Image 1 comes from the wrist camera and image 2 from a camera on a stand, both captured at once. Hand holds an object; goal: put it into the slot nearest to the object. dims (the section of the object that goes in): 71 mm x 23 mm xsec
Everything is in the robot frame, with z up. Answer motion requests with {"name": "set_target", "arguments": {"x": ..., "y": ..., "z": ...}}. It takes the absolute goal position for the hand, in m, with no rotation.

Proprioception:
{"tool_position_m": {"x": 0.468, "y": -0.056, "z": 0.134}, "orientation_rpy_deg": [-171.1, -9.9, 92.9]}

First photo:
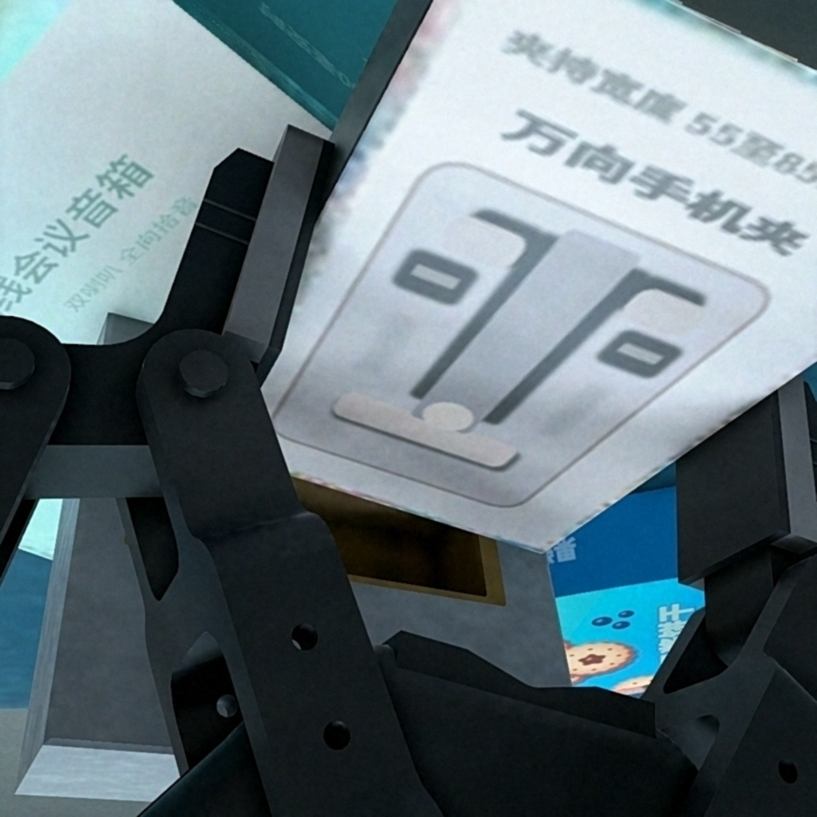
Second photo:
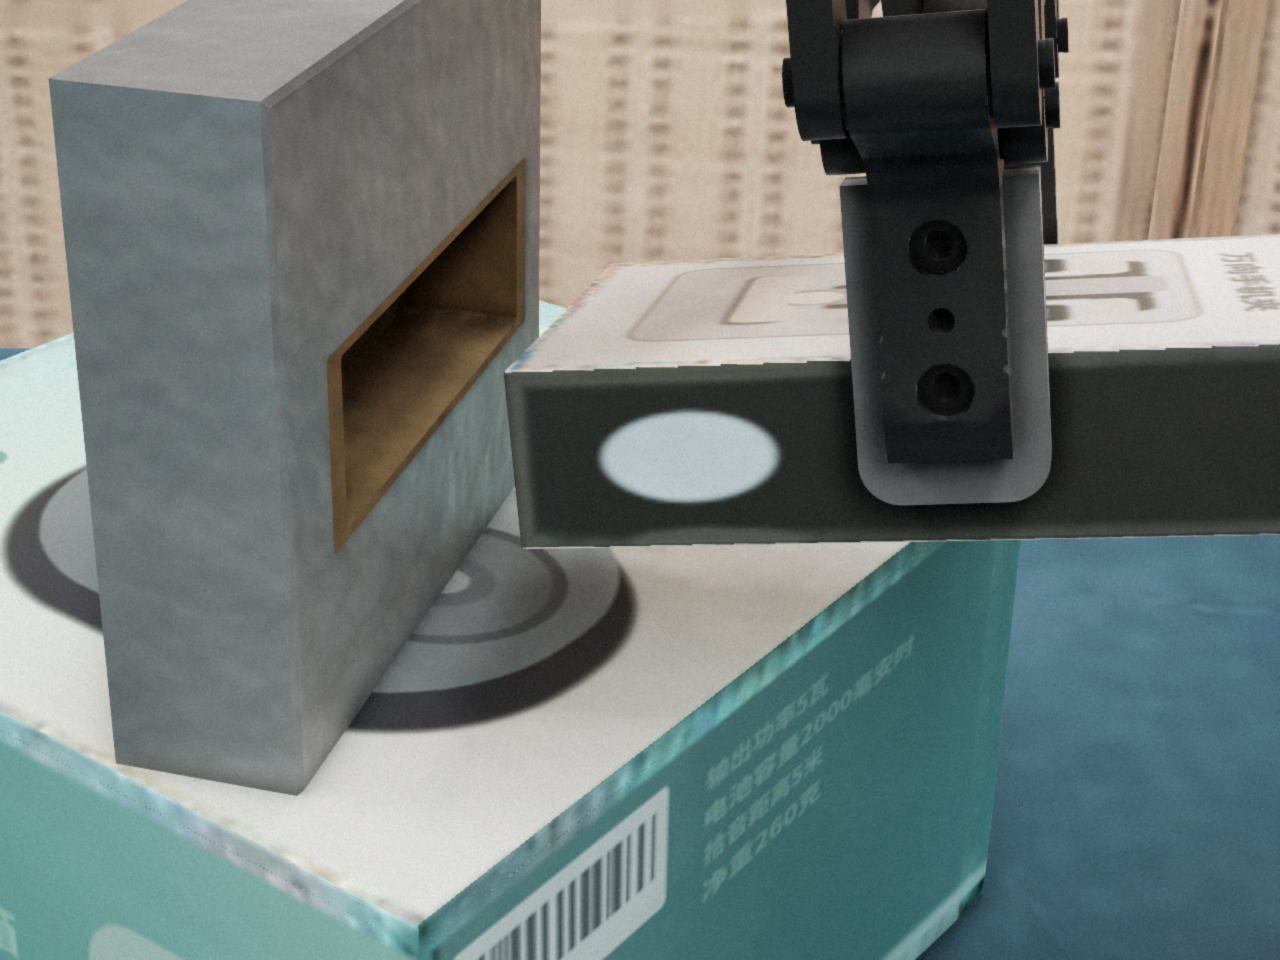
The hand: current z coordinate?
0.134
